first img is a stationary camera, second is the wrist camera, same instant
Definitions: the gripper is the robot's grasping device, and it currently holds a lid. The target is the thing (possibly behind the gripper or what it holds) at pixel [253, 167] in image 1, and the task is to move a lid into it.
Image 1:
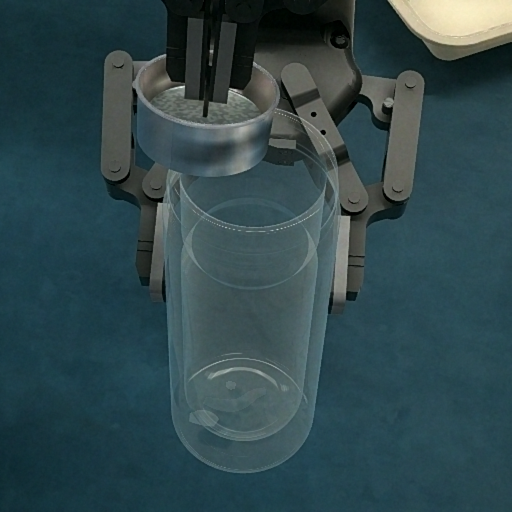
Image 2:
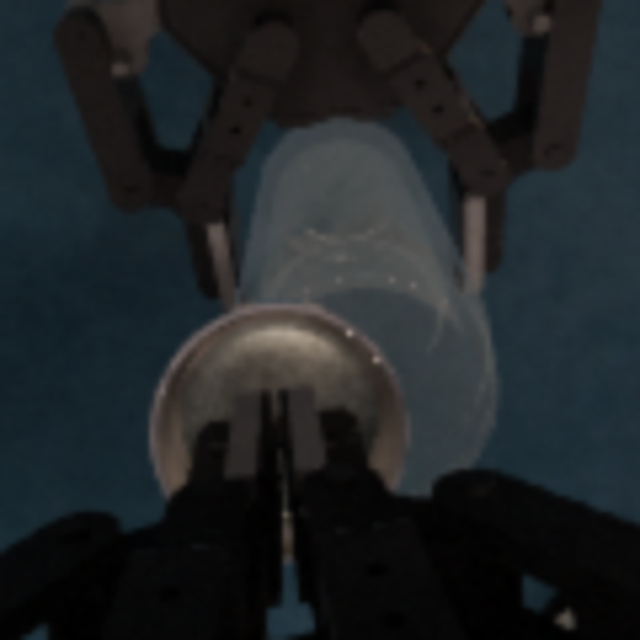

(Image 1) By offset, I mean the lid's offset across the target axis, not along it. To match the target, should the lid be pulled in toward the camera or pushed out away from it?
Pulled in

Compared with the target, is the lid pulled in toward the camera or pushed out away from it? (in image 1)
Pushed out

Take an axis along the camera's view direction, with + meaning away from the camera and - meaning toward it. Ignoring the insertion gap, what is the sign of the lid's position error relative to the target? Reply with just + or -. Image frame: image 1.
+

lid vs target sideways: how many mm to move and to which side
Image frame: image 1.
18.5 mm, right

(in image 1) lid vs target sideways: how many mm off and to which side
18.5 mm, left

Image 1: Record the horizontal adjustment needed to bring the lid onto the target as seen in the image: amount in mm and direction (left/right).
18.5 mm right

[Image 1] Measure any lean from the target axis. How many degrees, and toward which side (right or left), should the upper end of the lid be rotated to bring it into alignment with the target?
4° to the left

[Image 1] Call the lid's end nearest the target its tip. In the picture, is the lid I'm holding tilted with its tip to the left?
Yes

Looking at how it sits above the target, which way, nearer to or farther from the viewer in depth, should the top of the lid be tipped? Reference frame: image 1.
Toward the viewer

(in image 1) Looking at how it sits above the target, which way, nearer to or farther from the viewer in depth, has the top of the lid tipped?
Away from the viewer

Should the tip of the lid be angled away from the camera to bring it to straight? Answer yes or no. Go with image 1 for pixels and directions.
yes
